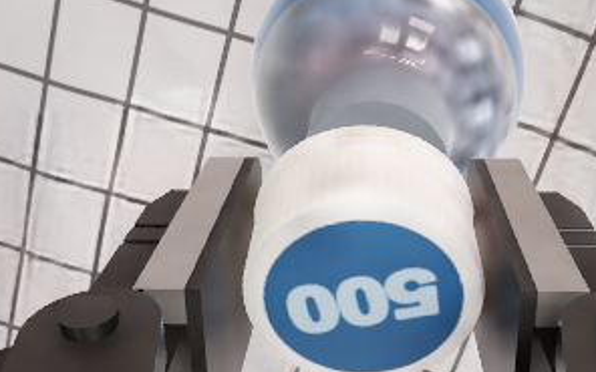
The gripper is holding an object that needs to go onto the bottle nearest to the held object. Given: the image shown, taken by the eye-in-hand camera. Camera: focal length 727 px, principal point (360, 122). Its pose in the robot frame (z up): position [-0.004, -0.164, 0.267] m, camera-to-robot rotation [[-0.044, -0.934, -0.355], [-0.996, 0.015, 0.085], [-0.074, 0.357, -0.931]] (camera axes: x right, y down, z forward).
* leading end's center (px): (363, 219)
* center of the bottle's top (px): (374, 172)
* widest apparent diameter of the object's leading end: 217 px
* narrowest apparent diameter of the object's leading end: 176 px
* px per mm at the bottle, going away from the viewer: 5.5
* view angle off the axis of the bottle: 25 degrees
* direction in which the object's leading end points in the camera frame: [0.01, -0.47, 0.88]
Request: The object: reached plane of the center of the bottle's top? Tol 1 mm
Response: no
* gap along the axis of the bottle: 17.1 mm
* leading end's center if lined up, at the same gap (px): (367, 221)
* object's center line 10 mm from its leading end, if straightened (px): (358, 256)
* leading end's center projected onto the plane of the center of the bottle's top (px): (371, 170)
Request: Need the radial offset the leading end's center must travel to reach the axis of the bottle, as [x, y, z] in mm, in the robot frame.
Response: [-0.3, -0.5, 0.0]
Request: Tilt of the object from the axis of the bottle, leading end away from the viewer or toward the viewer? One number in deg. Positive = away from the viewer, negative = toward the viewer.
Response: -7
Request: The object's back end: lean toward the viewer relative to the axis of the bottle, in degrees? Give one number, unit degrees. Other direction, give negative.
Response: -7
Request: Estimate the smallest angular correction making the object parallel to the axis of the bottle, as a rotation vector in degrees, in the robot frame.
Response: [-3, 8, 0]
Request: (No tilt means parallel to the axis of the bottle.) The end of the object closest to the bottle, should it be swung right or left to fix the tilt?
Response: It should be swung right.
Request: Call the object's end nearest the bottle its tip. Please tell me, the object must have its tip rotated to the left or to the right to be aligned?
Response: To the right.
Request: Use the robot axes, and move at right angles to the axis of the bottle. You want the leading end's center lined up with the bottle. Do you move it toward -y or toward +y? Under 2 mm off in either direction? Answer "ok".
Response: ok
